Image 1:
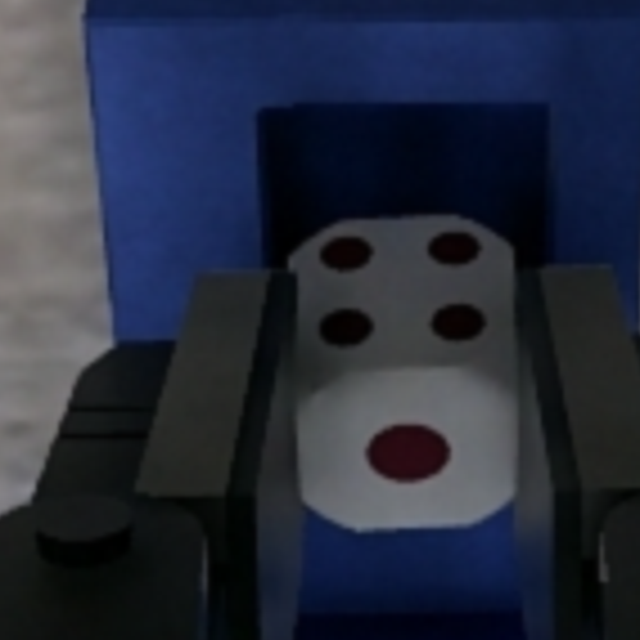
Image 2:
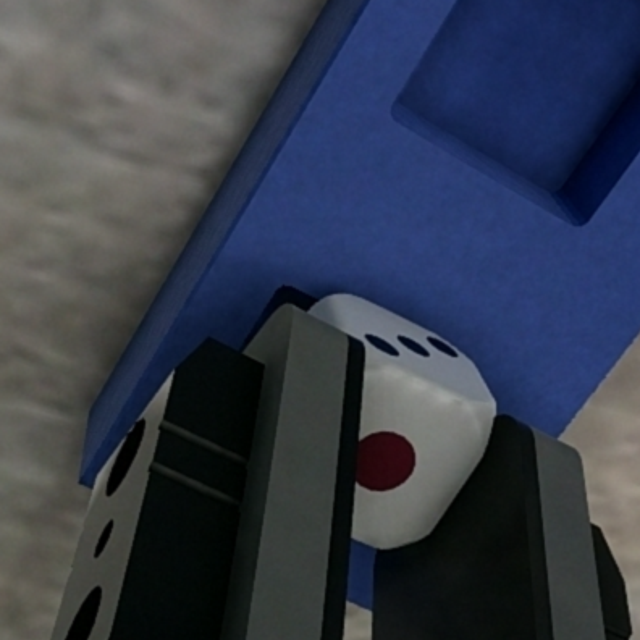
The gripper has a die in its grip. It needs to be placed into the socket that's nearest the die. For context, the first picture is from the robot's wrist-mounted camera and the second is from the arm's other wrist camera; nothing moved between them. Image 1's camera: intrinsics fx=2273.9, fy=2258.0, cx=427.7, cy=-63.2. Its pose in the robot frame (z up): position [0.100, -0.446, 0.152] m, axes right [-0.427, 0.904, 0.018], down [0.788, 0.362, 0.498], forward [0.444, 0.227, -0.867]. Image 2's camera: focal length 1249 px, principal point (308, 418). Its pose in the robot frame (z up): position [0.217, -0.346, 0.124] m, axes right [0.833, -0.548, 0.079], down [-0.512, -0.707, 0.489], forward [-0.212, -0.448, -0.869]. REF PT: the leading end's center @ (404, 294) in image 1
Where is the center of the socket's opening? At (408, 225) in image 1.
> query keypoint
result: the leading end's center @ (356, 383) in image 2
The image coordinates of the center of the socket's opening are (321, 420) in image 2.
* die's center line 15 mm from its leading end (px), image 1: (407, 442)
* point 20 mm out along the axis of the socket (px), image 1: (411, 408)
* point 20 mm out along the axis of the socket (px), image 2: (342, 536)
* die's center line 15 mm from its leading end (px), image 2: (380, 455)
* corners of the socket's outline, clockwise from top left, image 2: (281, 280), (474, 380), (356, 543), (170, 458)
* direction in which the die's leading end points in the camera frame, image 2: [-0.10, -0.44, 0.89]
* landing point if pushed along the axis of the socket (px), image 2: (354, 377)
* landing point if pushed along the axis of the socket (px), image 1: (404, 284)
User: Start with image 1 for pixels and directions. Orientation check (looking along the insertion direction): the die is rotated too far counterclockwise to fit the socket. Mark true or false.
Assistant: True
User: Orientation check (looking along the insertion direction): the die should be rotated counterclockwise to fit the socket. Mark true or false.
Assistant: False
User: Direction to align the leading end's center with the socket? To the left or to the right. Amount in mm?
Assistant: right, 0.4 mm
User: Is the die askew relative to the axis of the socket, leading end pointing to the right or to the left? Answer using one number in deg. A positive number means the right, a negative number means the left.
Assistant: 0
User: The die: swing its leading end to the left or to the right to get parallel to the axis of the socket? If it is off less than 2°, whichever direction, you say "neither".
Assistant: neither
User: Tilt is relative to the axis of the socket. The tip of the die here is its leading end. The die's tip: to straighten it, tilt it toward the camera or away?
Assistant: Away, by 3°.
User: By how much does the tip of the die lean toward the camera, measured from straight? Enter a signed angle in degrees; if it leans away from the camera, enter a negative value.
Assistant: 3°
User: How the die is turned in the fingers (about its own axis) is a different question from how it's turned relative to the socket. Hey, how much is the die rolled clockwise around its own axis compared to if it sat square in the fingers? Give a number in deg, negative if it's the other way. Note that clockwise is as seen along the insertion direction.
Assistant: -2
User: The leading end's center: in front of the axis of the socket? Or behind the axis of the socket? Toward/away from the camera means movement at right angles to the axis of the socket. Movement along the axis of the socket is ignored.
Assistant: behind
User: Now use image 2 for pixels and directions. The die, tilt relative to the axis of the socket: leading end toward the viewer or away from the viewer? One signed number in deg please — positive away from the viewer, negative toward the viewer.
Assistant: 3
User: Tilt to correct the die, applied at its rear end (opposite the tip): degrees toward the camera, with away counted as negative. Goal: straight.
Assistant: -3°
